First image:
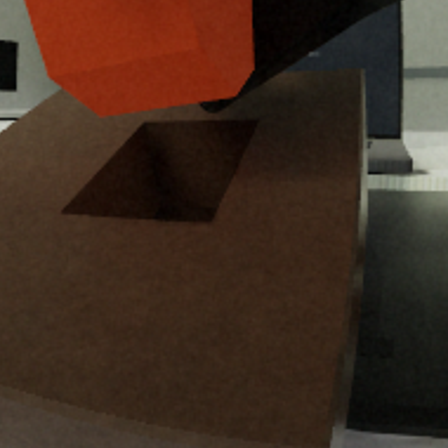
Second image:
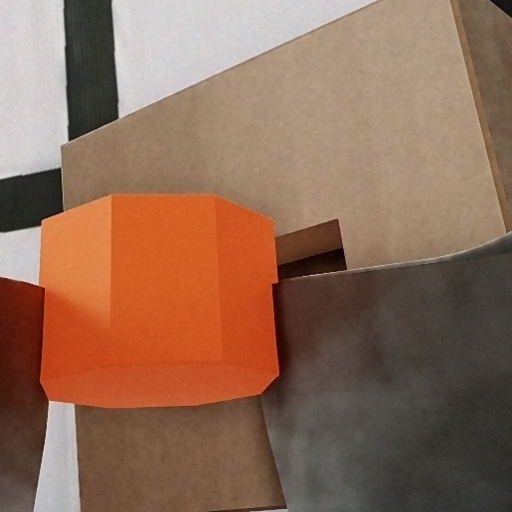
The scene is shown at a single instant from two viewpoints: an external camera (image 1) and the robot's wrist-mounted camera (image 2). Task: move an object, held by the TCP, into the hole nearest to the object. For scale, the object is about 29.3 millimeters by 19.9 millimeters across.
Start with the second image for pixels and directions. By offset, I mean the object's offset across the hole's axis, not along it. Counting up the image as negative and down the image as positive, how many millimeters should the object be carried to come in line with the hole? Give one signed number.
-3 mm

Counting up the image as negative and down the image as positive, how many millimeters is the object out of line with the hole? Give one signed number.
+3 mm

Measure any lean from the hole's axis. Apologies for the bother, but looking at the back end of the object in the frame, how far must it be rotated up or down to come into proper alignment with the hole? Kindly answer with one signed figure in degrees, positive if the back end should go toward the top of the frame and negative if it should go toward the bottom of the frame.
-7°

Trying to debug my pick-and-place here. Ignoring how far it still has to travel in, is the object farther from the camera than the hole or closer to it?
Closer
